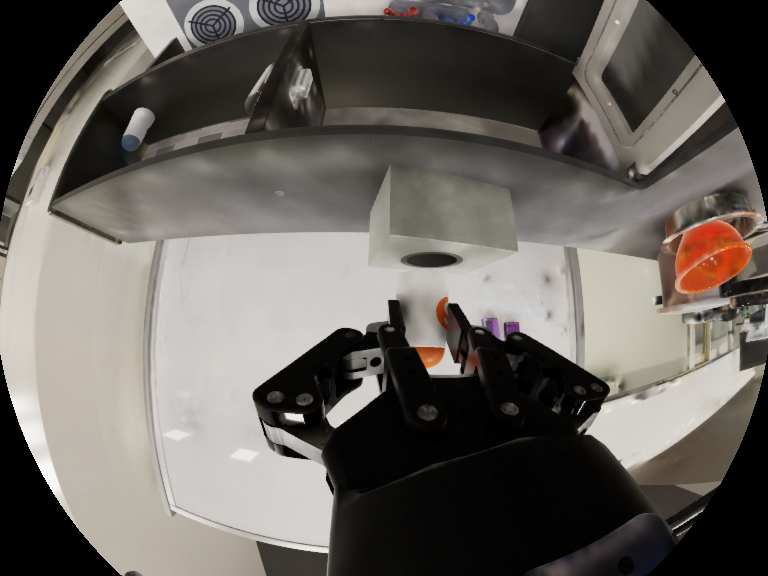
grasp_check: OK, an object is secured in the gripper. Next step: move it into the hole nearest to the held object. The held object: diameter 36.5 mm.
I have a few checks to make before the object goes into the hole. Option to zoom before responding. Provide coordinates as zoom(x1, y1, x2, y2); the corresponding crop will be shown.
zoom(350, 180, 570, 400)
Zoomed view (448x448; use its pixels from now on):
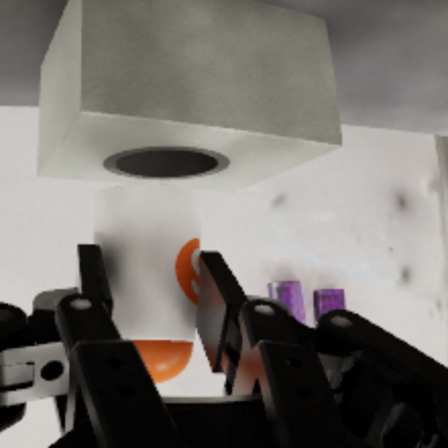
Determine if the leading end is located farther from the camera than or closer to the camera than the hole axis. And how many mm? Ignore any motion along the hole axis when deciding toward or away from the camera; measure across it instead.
Unclear from this view: somewhere between 24.0 mm closer and 12.0 mm closer. I'd look again from closer, or from another side.
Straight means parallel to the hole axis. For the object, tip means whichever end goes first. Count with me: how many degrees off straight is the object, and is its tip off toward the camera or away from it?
5.1 degrees, away from the camera.
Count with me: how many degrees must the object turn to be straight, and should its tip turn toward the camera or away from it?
5.1 degrees, toward the camera.
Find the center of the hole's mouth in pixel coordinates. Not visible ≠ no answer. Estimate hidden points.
[166, 164]
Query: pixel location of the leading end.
[147, 201]
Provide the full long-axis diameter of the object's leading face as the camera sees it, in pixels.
114 px
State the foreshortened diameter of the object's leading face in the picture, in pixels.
33 px
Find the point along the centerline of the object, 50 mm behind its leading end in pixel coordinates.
[144, 360]
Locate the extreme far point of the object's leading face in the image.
[148, 216]
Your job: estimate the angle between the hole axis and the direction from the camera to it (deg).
74.7°
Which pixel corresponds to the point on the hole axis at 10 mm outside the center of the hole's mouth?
[166, 191]
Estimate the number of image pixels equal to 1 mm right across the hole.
2.8
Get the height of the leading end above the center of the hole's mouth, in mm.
17.3 mm
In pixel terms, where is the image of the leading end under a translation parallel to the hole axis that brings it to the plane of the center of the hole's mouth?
[146, 149]
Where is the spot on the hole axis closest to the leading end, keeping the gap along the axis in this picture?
[167, 212]
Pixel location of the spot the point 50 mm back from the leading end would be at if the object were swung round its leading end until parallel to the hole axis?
[145, 359]
